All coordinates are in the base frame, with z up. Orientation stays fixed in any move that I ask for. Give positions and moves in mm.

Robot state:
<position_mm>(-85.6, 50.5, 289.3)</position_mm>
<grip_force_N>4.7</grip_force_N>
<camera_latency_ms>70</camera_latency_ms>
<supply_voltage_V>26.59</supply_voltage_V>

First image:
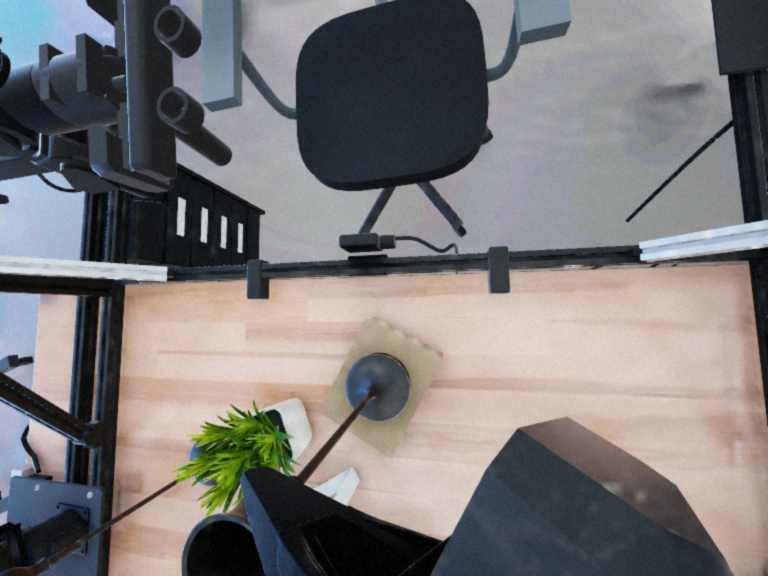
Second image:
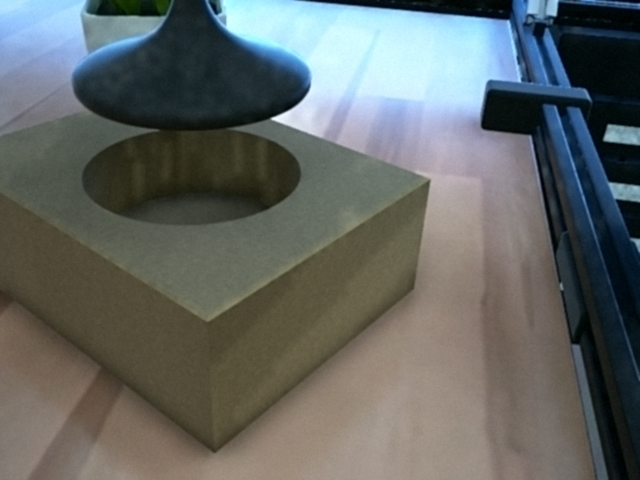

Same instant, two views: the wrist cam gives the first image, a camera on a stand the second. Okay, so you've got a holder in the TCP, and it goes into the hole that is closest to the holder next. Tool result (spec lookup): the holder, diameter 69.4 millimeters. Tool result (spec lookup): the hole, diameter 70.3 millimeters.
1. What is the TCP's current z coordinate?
289.3
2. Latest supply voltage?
26.59 V
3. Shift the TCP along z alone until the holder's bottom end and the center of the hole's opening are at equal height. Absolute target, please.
(-85.6, 50.5, 258.6)
